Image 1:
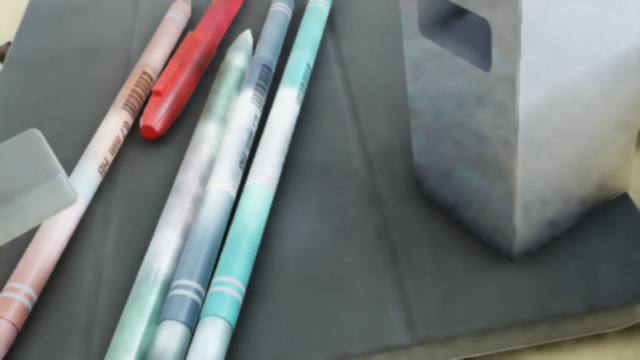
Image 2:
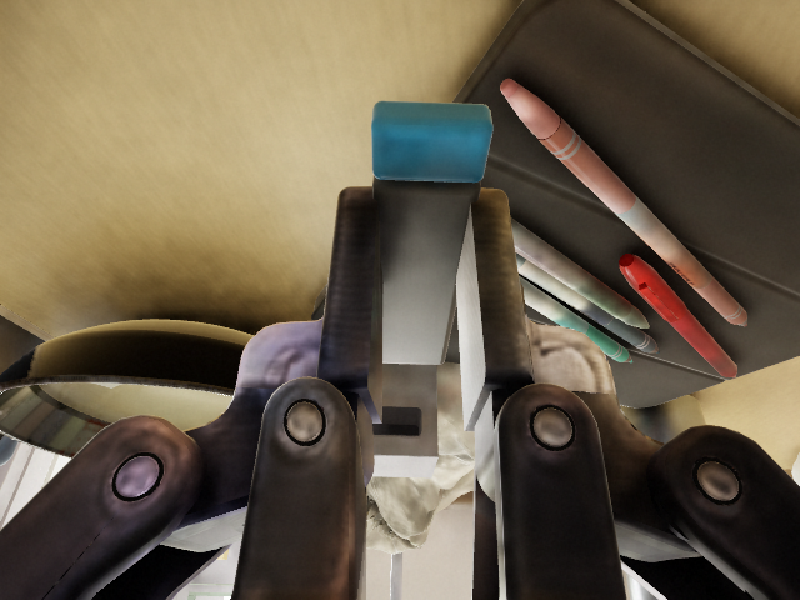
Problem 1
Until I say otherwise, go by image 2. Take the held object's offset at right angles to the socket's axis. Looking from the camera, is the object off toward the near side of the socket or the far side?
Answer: Near side

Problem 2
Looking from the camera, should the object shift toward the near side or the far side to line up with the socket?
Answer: Far side

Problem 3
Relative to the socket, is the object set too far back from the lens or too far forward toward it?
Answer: Too far forward toward the lens, 8 mm.

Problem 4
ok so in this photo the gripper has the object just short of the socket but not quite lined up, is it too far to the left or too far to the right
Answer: too far to the right

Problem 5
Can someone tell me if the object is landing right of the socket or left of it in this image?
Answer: It's landing right of it.

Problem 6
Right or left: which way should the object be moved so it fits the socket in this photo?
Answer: left

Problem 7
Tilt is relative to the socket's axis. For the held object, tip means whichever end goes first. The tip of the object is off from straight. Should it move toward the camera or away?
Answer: away

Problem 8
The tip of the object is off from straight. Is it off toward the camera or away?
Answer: toward
